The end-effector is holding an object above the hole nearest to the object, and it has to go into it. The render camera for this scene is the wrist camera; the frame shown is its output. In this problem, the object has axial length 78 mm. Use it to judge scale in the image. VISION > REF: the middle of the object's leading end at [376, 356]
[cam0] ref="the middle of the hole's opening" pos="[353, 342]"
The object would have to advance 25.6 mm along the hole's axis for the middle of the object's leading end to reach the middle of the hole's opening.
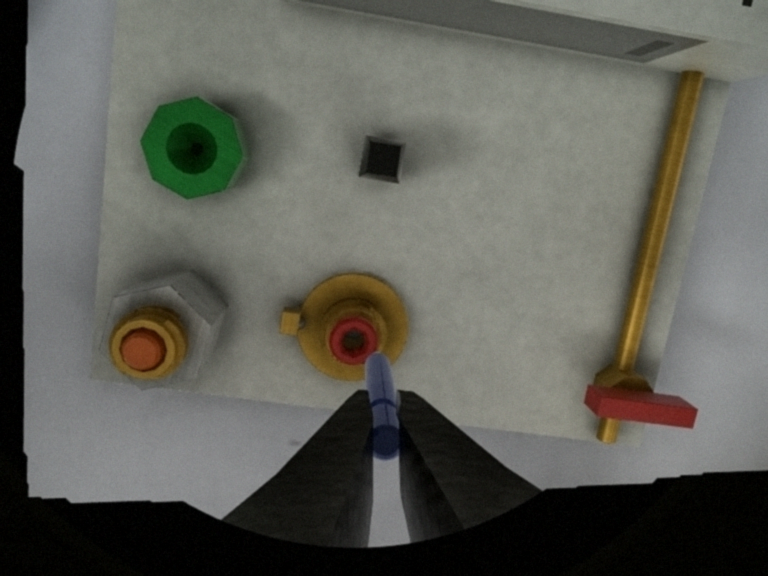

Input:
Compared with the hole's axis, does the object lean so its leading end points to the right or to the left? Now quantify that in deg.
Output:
right, 1°
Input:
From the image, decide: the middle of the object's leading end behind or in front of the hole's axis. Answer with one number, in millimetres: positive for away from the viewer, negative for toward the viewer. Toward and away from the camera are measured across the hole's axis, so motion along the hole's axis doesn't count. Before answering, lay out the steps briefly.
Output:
Leading end at [376, 356], hole at [353, 342]
Gap along the axis ≈ 25.6 mm
Pushed straight in, it lands at [373, 335]
Its miss has a component of 5.1 px toward the viewer
Scale that way ≈ 2.64 px/mm
Offset = 5.1 / 2.64 = 1.9 mm
Final answer: -1.9
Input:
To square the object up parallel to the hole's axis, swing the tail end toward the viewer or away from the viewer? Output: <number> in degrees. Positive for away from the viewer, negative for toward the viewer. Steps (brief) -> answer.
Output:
Leading end at [376, 356]
50 mm back along its center line: [381, 403]
If it were straight, that would be at [387, 418]
The difference has a component of 15.3 px toward the viewer
At about 3.83 px/mm, that's 15.3 / 3.83 = 4.0 mm
Its tail end leans asin(4.0 / 50) = 5° that way, so its leading end points away from the viewer
Final answer: 5
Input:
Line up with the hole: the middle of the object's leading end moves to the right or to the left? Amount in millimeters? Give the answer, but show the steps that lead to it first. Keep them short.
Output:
Leading end at [376, 356], hole at [353, 342]
Gap along the axis ≈ 25.6 mm
Pushed straight in, it lands at [373, 335]
Its miss has a component of 20.2 px to the right
Scale that way ≈ 2.74 px/mm
Offset = 20.2 / 2.74 = 7.4 mm
Final answer: left, 7.4 mm
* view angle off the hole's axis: 16°
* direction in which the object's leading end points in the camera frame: [-0.04, -0.12, 0.99]
